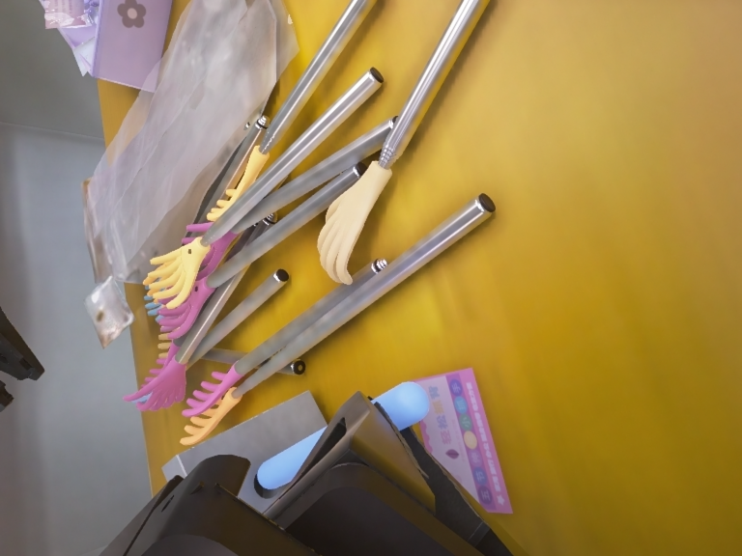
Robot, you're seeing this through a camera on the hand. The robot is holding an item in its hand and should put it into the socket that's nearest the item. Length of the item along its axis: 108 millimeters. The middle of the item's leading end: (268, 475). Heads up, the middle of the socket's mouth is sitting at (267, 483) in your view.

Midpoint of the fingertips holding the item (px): (372, 419)
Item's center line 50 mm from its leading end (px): (324, 446)
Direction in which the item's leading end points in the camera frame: [-0.59, 0.51, 0.63]
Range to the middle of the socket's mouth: 23.6 cm
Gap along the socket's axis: 3 mm
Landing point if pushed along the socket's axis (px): (265, 477)
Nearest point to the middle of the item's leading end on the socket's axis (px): (269, 481)
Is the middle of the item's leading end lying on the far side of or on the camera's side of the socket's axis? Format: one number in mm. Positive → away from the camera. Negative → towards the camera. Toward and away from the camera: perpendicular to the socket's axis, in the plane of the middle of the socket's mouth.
0
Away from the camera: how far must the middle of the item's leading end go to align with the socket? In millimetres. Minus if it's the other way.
0
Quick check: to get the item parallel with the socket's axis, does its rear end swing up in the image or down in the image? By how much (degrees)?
Up, 0.9 deg
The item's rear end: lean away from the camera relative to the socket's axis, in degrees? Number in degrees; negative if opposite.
-0.7
